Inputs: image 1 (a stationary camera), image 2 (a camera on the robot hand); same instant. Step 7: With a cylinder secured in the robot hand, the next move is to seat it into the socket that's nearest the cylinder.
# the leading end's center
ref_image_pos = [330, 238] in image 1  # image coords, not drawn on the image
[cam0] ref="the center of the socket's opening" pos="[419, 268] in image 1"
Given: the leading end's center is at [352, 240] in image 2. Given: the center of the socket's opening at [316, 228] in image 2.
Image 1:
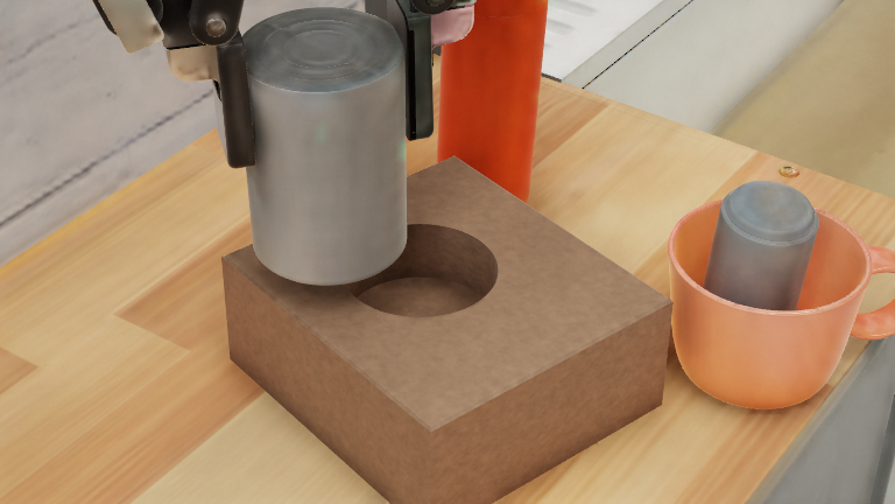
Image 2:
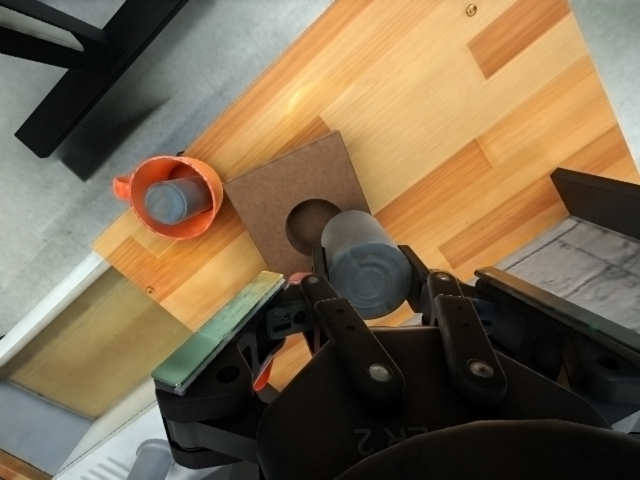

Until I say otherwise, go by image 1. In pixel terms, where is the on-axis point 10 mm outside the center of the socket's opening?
[419, 240]
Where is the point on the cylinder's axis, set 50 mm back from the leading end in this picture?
[322, 85]
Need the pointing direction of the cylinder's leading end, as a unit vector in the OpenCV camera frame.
[0.00, 0.80, 0.60]
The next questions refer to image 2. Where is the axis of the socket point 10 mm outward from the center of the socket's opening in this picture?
[316, 233]
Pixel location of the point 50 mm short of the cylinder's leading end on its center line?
[365, 272]
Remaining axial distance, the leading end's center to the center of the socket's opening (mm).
12.3 mm
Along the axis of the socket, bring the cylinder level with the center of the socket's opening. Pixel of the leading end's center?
[350, 234]
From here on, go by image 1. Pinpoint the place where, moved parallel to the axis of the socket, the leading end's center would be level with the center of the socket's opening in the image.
[331, 274]
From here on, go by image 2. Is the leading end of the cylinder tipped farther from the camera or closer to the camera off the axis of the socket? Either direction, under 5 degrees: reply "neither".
neither
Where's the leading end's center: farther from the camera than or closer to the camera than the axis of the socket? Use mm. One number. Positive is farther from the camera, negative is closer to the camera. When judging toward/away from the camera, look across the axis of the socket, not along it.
+8.8
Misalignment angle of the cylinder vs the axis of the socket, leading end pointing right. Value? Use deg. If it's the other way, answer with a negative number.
-1
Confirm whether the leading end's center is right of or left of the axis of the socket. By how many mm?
right, 23.7 mm
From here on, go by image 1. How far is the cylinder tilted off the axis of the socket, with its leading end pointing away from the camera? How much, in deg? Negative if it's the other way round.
+1
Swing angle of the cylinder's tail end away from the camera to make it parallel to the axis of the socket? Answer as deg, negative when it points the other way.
+1
